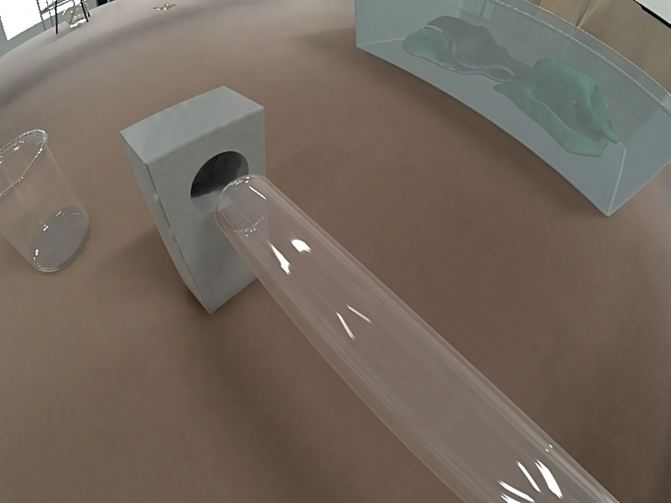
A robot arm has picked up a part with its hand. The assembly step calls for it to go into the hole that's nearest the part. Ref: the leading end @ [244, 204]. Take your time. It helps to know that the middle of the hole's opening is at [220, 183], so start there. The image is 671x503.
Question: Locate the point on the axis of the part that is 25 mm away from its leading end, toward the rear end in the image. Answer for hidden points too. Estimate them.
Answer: [298, 262]
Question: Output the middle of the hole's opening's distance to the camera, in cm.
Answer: 8.8 cm
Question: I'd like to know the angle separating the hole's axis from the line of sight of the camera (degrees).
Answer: 47 deg
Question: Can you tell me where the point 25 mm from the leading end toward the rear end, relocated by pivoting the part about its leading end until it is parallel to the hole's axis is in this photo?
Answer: [311, 262]
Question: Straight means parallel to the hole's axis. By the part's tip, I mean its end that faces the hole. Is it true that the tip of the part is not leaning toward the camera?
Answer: Yes
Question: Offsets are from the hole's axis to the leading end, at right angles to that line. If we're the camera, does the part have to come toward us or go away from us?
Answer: toward us
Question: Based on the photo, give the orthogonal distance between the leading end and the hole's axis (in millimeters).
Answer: 3.1 mm
